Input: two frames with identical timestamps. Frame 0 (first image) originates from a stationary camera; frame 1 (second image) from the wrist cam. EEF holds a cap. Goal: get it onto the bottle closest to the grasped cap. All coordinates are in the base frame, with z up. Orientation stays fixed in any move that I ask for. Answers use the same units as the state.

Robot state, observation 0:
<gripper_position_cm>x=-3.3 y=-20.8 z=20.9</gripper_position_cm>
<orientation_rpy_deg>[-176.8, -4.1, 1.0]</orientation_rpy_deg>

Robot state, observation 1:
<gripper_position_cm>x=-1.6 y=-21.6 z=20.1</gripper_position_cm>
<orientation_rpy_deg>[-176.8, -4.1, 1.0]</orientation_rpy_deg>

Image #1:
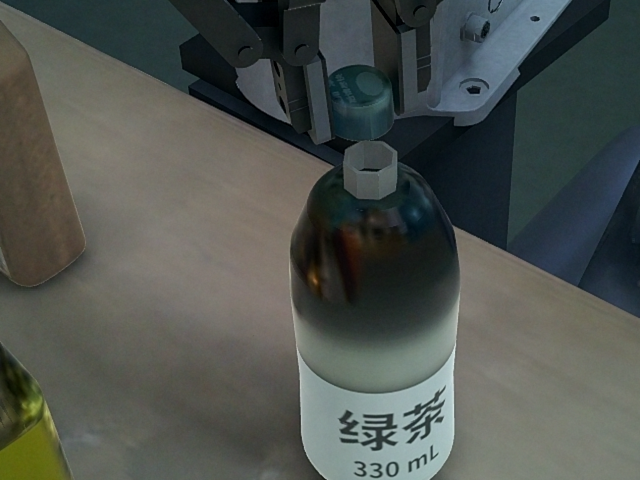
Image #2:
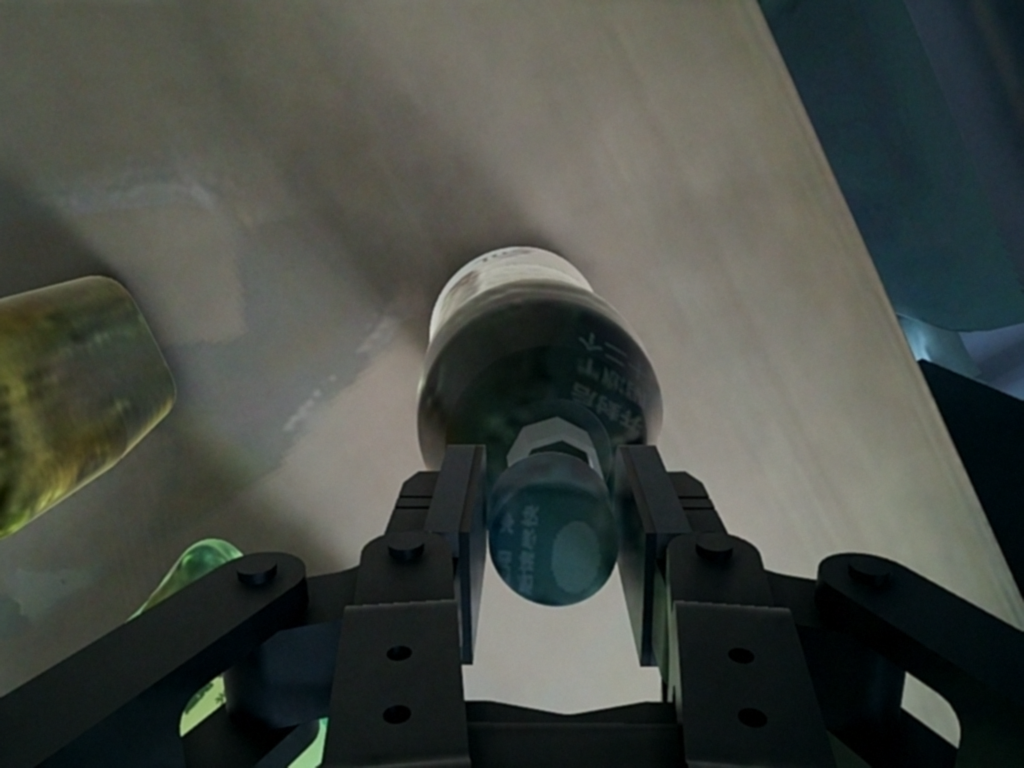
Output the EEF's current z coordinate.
20.1 cm

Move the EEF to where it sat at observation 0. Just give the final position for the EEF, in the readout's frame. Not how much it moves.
x=-3.3 y=-20.8 z=20.9

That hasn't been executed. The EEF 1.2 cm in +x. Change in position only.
x=1.2 y=0.0 z=0.0
